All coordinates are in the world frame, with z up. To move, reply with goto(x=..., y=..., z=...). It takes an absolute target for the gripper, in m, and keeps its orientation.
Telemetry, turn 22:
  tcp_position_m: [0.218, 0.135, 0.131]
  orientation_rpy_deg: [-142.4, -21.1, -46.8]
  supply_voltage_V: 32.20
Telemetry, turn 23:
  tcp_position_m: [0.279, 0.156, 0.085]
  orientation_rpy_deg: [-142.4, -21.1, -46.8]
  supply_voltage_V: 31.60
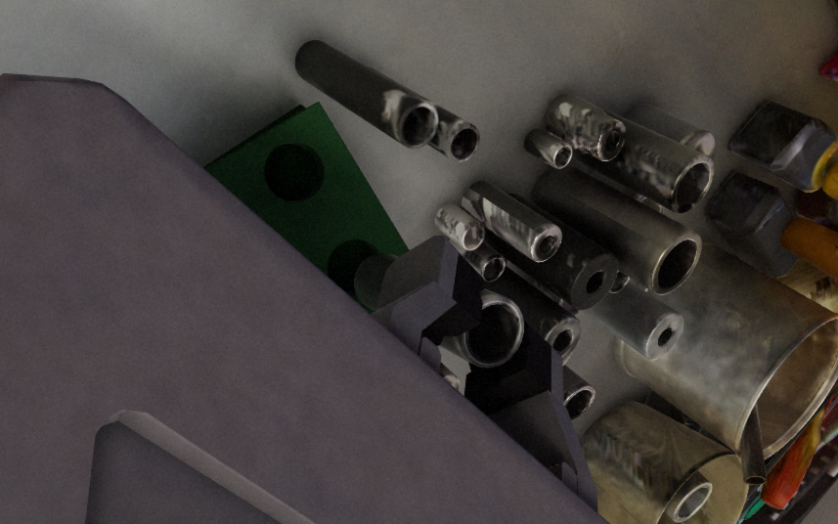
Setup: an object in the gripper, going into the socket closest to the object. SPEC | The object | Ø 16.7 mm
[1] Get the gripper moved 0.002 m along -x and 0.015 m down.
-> goto(x=0.277, y=0.156, z=0.070)
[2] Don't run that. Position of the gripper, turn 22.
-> [0.218, 0.135, 0.131]
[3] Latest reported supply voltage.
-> 31.60 V
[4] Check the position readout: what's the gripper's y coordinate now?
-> 0.156 m
